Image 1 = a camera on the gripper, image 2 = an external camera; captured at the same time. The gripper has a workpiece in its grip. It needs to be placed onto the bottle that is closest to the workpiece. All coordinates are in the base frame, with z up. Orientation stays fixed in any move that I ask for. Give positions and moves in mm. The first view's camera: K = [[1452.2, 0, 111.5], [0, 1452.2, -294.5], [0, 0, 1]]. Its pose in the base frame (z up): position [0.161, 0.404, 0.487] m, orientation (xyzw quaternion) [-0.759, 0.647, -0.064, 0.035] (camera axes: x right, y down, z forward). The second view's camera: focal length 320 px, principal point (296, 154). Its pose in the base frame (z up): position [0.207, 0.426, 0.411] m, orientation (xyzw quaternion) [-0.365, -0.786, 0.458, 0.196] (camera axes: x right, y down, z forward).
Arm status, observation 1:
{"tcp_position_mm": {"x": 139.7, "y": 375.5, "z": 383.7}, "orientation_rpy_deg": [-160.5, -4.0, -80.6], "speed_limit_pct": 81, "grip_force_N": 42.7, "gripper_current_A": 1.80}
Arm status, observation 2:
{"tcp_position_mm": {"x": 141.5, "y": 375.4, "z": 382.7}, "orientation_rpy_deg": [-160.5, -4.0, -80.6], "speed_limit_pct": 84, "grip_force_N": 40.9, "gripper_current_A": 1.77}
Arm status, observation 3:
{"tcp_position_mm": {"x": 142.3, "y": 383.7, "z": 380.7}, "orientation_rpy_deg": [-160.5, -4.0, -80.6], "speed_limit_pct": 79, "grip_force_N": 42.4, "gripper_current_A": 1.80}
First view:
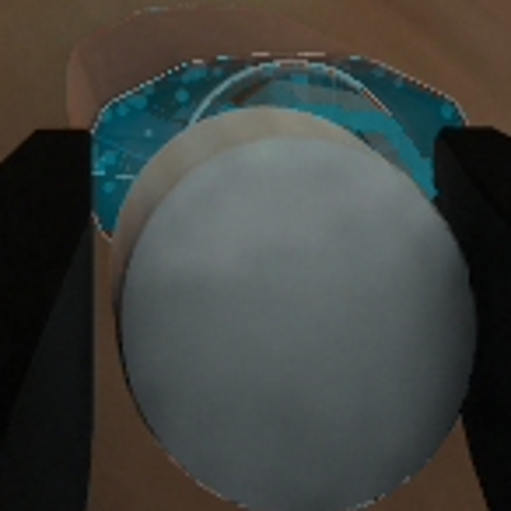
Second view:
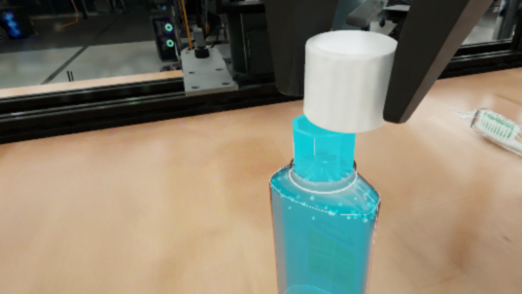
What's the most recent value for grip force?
42.4 N
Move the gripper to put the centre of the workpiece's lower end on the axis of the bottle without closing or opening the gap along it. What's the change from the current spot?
{"x": 3.6, "y": -5.0, "z": 0.0}
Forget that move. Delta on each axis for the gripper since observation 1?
{"x": 2.6, "y": 8.2, "z": -3.0}
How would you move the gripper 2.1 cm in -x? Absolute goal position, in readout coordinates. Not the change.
{"x": 121.3, "y": 383.7, "z": 380.7}
